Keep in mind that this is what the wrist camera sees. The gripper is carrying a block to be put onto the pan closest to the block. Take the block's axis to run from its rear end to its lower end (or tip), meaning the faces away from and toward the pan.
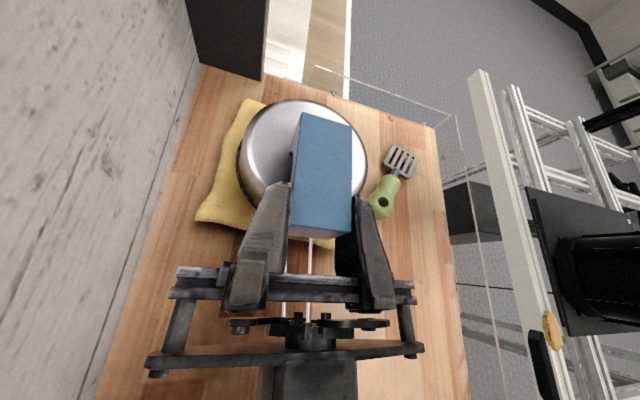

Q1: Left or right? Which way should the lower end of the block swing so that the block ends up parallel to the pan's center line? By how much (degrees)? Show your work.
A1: Lower end at (308, 188)
20 mm back along its center line: (319, 176)
If it were straight, that would be at (318, 176)
The difference has a component of 0.3 px right
At about 1.77 px/mm, that's 0.3 / 1.77 = 0.2 mm
Its rear end leans asin(0.2 / 20) = 1° that way, so its lower end points left
=> 1 degree right
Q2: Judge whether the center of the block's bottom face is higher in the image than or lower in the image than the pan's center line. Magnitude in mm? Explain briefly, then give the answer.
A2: Lower end at (308, 188), pan at (312, 150)
Gap along the axis ≈ 1.4 mm
Pushed straight on, it lands at (308, 189)
Its miss has a component of 39.4 px down in the image
Scale that way ≈ 1.39 px/mm
Offset = 39.4 / 1.39 = 28.3 mm
=> 28.3 mm lower
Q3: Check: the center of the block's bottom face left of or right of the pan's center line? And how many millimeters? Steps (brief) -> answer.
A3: Lower end at (308, 188), pan at (312, 150)
Gap along the axis ≈ 1.4 mm
Pushed straight on, it lands at (308, 189)
Its miss has a component of 3.9 px left
Scale that way ≈ 1.48 px/mm
Offset = 3.9 / 1.48 = 2.6 mm
=> 2.6 mm left
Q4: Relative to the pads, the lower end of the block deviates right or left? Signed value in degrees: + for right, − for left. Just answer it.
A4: 0
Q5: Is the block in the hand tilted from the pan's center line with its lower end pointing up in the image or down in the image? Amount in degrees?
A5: 1 degree down
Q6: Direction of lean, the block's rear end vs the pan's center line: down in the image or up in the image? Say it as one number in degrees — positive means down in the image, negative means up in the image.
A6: -1
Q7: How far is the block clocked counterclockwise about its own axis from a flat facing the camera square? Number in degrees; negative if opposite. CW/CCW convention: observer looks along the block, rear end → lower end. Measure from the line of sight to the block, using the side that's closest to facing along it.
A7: +31
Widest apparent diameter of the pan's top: 128 px
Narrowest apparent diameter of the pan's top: 106 px
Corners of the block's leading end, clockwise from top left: (290, 141), (332, 152), (328, 240), (278, 234)
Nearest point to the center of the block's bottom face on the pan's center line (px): (313, 149)
